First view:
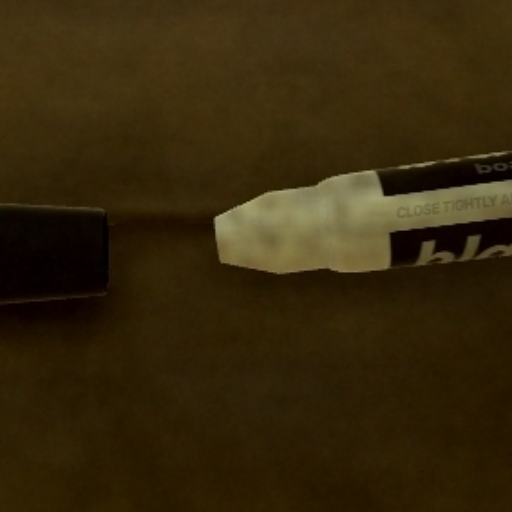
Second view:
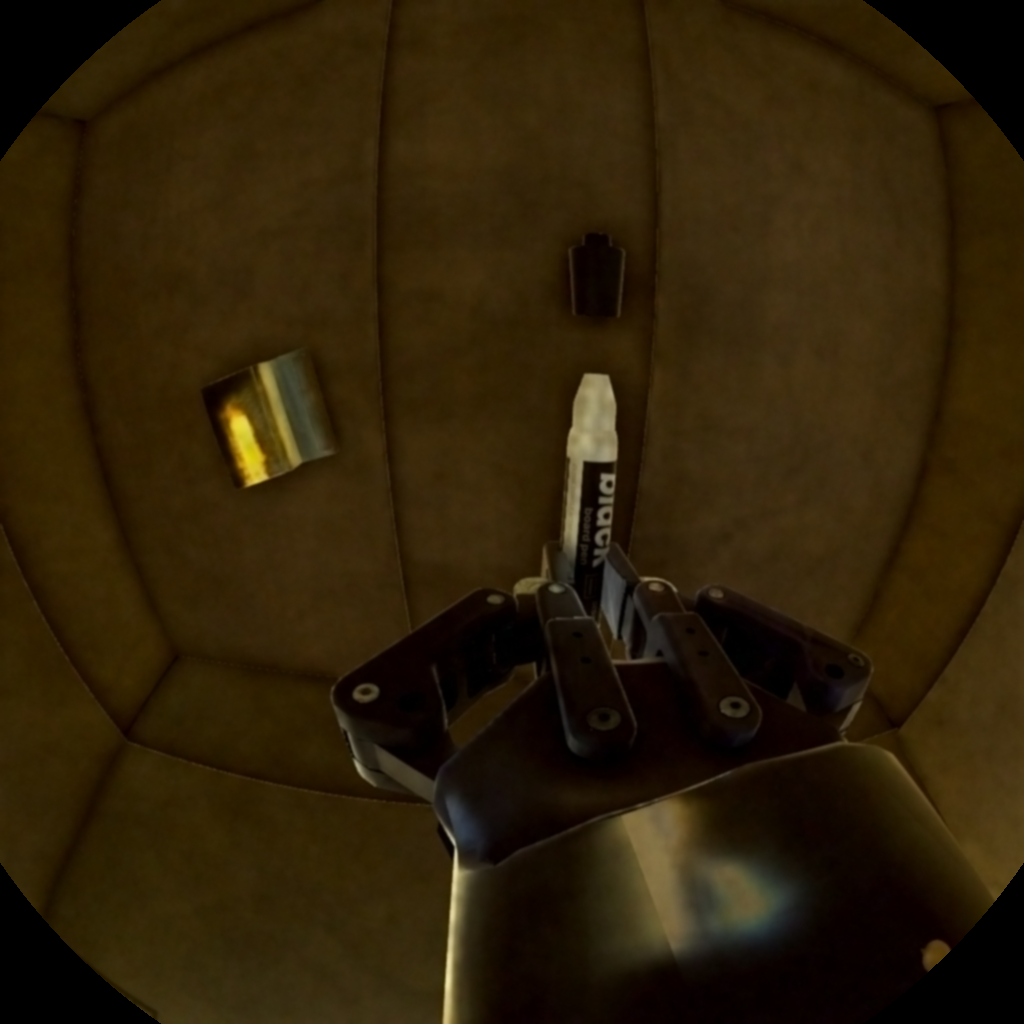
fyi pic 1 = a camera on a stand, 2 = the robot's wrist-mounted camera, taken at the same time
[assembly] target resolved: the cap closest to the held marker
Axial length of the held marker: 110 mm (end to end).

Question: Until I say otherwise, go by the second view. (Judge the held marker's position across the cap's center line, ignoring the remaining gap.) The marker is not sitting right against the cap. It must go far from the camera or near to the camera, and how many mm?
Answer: Far from the camera, by 2.0 mm.
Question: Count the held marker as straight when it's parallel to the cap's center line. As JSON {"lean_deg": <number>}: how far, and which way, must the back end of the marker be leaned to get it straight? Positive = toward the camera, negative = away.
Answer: {"lean_deg": -10}
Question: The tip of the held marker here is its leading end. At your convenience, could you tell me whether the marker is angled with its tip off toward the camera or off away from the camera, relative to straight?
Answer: Away
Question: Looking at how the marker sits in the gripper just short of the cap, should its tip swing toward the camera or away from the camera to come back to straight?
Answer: Its tip should swing 10° toward the camera.
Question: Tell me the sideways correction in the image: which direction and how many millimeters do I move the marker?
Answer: Left, 0.6 mm
